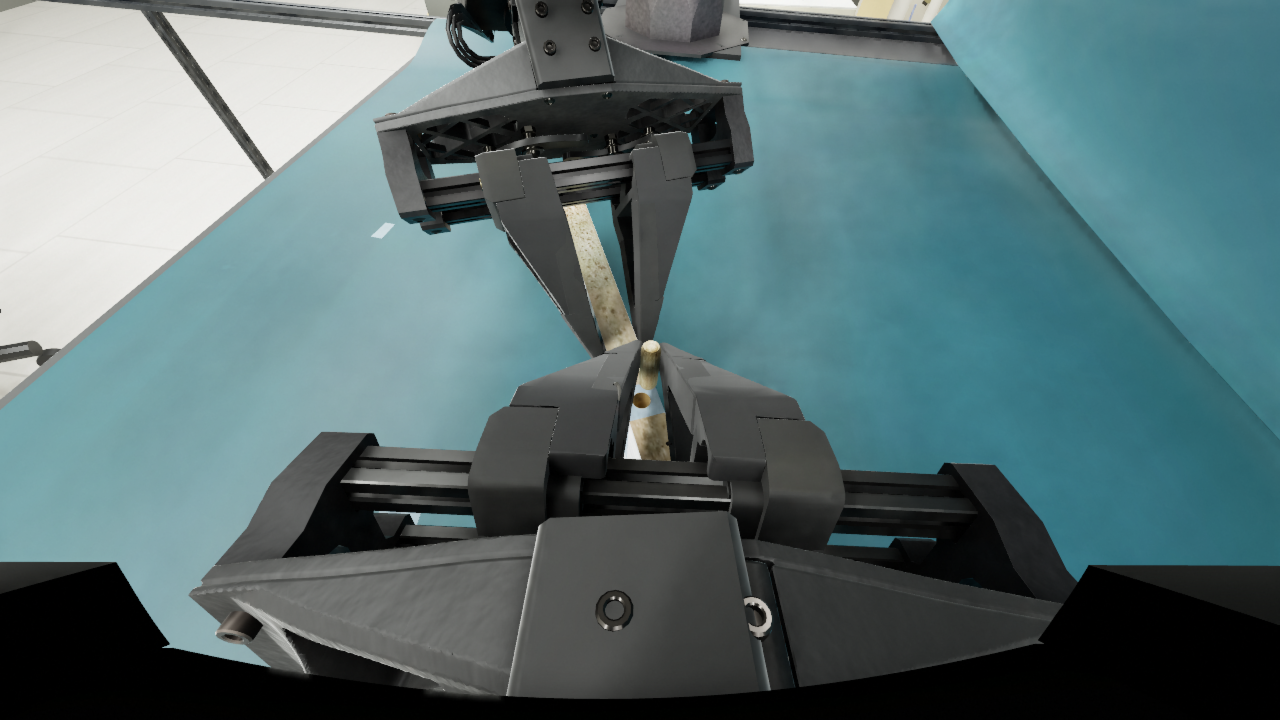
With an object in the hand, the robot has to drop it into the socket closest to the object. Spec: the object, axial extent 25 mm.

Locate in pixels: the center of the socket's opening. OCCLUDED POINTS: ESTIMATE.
(641, 400)
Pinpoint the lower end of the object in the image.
(647, 384)
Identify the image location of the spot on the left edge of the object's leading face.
(638, 383)
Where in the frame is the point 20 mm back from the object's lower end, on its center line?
(650, 354)
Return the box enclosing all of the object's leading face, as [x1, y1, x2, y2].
[638, 376, 656, 391]
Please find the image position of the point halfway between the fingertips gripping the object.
(651, 346)
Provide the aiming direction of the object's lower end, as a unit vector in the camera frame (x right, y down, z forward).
[-0.04, 0.64, 0.77]
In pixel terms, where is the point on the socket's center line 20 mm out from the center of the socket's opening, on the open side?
(643, 375)
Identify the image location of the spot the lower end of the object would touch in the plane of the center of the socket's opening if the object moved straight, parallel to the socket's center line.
(647, 390)
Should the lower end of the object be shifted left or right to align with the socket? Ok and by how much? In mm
left, 2 mm
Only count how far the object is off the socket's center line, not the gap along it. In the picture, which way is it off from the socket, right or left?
right
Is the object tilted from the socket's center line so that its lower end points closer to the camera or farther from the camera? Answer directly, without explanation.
closer
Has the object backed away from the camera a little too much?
Yes
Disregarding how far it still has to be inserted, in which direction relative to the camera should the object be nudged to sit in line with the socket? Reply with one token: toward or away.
toward
